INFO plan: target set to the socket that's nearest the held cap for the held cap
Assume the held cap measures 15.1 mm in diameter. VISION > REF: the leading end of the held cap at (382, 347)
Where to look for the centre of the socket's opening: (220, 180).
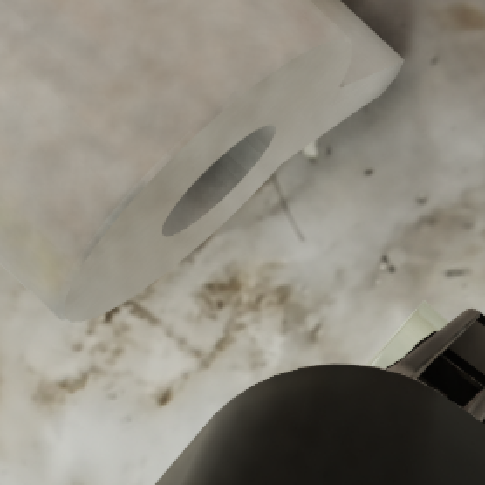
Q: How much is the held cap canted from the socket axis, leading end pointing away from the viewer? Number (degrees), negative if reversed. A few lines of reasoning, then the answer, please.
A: If it were straight, the held cap would be seen about 93° from end-on
It's seen about 91° from end-on
Its rear end leans 93 - 91 = 2° toward the viewer, so its leading end points away from the viewer
Final answer: 2
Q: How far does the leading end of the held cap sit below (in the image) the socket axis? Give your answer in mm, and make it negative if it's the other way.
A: 1.5
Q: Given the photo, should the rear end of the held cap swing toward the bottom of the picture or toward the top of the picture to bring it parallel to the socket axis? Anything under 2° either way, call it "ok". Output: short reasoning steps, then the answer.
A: Leading end at (382, 347)
10 mm back along its center line: (445, 403)
If it were straight, that would be at (443, 404)
The difference has a component of 1.6 px toward the top of the picture
At about 8.61 px/mm, that's 1.6 / 8.61 = 0.2 mm
Its rear end leans asin(0.2 / 10) = 1° that way, so its leading end points toward the bottom of the picture
Final answer: ok
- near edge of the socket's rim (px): (208, 168)
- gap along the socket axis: 27.6 mm
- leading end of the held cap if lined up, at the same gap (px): (391, 338)
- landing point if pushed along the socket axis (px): (211, 189)
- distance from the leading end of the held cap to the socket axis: 1.5 mm
